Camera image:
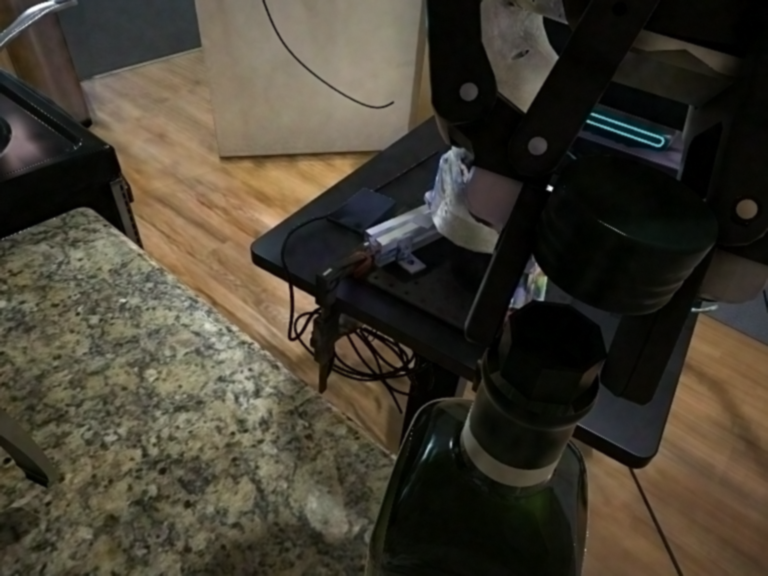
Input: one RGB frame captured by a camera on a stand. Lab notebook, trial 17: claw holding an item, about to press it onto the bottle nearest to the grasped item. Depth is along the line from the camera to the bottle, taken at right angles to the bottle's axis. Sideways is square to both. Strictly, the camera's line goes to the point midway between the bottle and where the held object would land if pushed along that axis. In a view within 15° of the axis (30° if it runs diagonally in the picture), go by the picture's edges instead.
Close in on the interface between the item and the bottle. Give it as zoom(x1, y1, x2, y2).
zoom(410, 100, 710, 400)
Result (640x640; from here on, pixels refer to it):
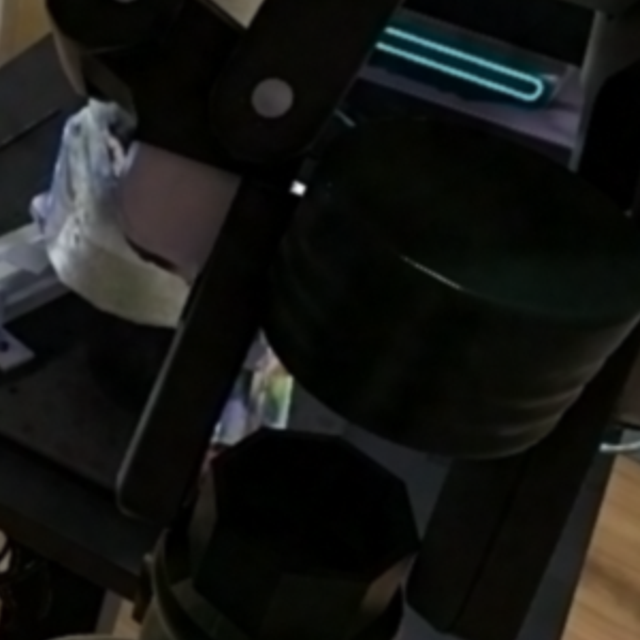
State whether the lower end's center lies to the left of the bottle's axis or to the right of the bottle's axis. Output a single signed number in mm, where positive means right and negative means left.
2.2
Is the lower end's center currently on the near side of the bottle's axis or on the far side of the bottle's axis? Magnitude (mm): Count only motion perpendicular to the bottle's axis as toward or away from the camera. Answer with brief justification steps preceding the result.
Lower end at [405, 344], bottle at [313, 499]
Gap along the axis ≈ 28.4 mm
Pushed straight on, it lands at [322, 526]
Its miss has a component of 21.2 px to the near side
Scale that way ≈ 5.81 px/mm
Offset = 21.2 / 5.81 = 3.6 mm
Final answer: 3.6 mm to the near side
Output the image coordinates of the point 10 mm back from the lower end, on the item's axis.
[452, 268]
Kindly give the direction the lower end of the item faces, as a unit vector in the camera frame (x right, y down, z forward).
[-0.17, 0.69, 0.70]
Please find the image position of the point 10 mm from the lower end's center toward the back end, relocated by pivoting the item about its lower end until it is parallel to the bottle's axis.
[441, 265]
